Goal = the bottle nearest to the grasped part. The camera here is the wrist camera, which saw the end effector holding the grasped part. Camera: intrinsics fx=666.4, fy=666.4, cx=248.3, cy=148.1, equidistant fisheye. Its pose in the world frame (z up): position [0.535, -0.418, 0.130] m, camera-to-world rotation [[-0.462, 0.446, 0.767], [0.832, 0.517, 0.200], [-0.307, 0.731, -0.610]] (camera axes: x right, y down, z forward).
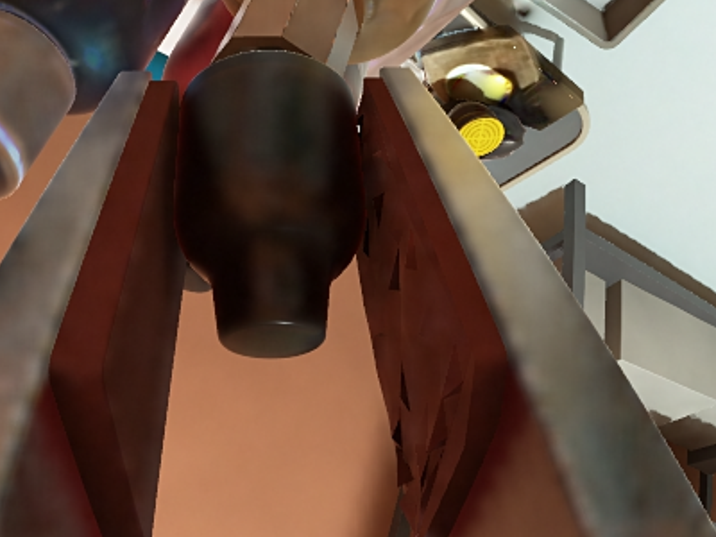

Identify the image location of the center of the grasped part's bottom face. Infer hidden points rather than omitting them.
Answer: [267, 110]

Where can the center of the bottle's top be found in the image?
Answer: [271, 84]

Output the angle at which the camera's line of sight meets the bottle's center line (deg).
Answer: 47

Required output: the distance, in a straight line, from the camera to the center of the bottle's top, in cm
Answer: 7.6 cm

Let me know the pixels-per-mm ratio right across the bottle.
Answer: 8.8

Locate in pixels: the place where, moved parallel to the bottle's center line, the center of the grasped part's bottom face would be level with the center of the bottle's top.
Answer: [276, 88]

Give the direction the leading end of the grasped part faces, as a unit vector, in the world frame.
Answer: [0.11, -0.28, -0.95]

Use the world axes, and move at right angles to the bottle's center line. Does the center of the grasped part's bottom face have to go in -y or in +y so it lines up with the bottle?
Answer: -y

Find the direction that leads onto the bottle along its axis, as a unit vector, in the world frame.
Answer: [0.00, 0.00, -1.00]

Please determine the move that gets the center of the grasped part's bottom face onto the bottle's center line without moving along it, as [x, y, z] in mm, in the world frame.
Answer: [-0.1, -0.8, 0.0]

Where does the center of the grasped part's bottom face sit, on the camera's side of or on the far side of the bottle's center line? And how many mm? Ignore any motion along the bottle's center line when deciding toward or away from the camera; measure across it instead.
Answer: 0.3 mm to the far side

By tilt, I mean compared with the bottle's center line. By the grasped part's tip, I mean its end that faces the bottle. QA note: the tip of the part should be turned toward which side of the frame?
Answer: Right
